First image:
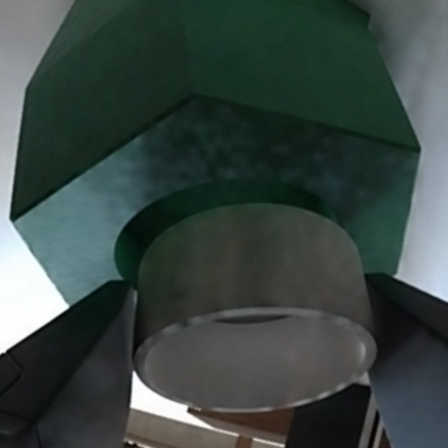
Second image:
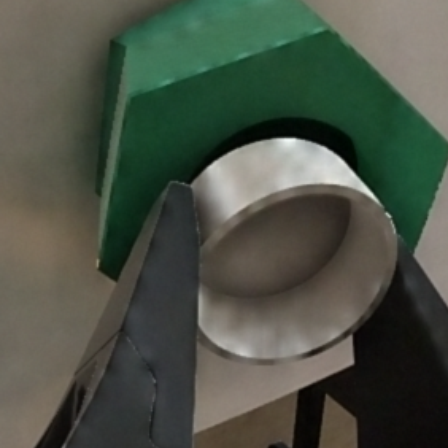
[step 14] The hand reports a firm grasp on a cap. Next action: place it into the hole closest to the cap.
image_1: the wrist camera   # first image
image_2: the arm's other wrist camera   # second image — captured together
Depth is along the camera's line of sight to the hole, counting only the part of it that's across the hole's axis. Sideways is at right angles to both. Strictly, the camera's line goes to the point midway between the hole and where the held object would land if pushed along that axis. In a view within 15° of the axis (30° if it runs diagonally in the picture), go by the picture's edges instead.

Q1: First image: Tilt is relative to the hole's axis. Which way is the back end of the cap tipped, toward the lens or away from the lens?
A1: Toward the lens
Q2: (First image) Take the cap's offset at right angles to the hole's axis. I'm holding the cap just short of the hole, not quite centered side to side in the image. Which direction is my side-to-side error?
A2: Rightward.
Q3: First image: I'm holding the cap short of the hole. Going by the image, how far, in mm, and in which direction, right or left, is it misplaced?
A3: 3.5 mm, right
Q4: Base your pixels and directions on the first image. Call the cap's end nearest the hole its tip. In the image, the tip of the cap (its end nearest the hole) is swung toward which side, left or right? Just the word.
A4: right
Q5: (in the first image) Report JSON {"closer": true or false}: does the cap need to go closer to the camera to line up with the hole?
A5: {"closer": false}
